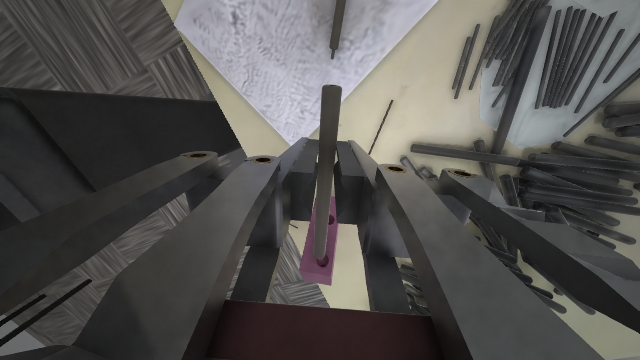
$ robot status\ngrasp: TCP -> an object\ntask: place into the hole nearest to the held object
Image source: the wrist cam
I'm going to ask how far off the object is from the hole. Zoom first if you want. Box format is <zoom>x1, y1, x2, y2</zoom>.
<zoom>250, 200, 350, 300</zoom>
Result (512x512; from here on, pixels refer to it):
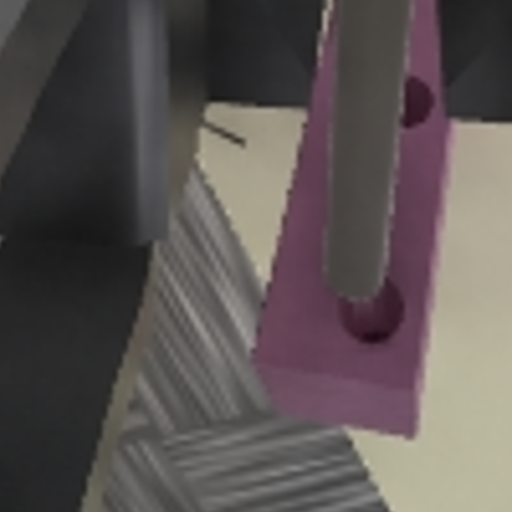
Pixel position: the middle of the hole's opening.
(371, 308)
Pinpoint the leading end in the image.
(353, 278)
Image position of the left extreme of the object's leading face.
(323, 280)
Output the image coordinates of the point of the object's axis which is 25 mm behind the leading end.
(361, 179)
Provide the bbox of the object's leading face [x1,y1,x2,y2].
[323, 252, 384, 305]
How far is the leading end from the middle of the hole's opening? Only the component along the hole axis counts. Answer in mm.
Can't tell exactly at this size: about 9 to 30 mm. A closer look would help.
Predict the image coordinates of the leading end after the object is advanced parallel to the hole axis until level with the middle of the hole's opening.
(357, 303)
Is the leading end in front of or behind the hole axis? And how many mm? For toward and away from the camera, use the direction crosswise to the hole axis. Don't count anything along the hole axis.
Behind, 1.3 mm
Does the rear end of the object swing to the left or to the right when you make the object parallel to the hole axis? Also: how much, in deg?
Left, 9 degrees
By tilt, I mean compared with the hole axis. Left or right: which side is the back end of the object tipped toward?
Right
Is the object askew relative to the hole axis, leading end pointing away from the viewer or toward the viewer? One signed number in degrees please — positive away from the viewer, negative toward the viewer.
-19
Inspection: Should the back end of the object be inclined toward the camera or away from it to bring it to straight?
The back end should be inclined 19° toward the camera.
